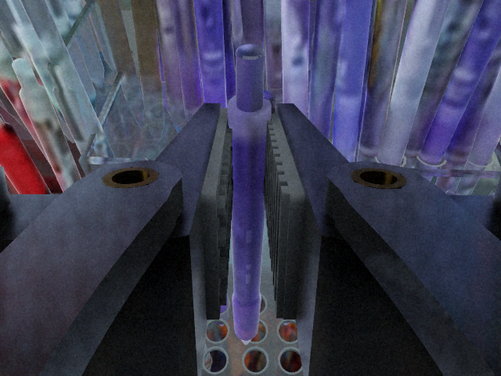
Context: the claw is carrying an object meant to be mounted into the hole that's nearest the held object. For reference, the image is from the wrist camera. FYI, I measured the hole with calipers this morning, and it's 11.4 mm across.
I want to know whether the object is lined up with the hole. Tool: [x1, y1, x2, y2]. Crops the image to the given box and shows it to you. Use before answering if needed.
[190, 276, 290, 376]
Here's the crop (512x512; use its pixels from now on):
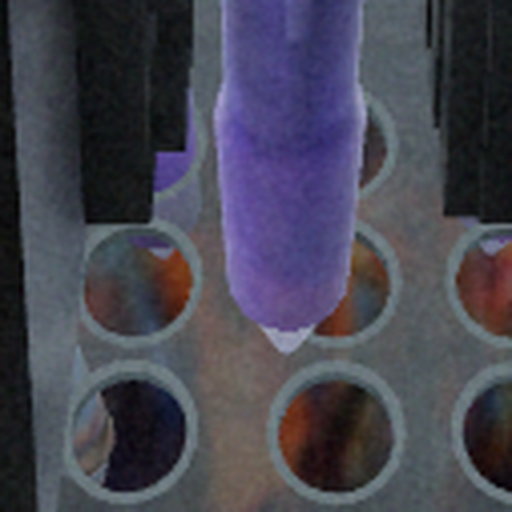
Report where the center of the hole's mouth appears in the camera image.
(336, 431)
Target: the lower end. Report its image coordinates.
(287, 347)
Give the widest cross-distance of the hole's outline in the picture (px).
121 px
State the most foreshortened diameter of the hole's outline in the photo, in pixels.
116 px
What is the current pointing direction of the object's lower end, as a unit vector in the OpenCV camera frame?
[-0.01, 0.69, 0.73]
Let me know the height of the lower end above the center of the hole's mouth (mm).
24 mm
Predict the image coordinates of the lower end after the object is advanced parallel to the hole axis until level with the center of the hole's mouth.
(289, 423)
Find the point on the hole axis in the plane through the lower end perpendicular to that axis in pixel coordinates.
(338, 355)
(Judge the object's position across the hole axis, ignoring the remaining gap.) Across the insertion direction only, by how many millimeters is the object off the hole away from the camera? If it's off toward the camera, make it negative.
+1 mm
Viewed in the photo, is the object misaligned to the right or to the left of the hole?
Left
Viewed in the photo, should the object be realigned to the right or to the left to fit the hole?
Right
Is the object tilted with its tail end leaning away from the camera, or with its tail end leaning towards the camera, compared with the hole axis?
away
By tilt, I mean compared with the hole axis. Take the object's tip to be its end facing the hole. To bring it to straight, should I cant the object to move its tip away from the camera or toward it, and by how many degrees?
Tip away from the camera, 5°
